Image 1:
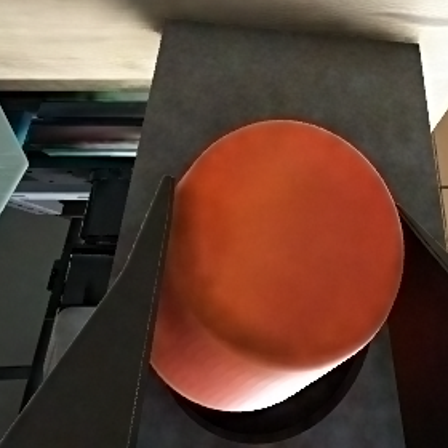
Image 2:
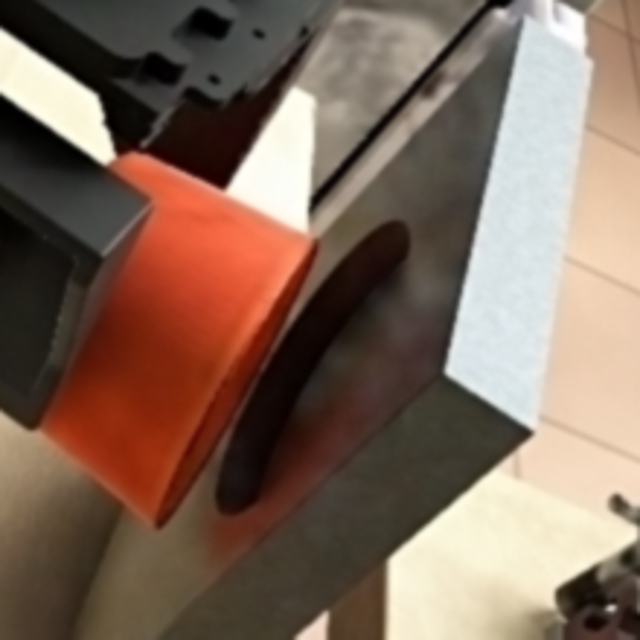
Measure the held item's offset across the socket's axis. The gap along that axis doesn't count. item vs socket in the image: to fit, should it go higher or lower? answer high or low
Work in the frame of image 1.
low
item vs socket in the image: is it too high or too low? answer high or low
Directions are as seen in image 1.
high
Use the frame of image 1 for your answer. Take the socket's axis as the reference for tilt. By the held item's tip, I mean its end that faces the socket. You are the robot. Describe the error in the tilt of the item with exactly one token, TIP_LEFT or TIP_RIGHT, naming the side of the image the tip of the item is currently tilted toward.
TIP_LEFT
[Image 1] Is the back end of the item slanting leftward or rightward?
It slants rightward.
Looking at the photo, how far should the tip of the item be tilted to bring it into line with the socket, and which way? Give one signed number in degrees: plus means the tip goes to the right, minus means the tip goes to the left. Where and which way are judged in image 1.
9°
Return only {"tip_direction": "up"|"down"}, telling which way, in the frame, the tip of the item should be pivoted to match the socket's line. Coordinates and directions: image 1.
{"tip_direction": "up"}
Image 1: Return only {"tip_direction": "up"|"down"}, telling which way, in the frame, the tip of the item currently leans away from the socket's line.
{"tip_direction": "down"}
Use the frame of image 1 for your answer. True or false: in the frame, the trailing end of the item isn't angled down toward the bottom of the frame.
True
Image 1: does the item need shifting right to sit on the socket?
yes
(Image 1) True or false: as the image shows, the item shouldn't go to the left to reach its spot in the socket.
True
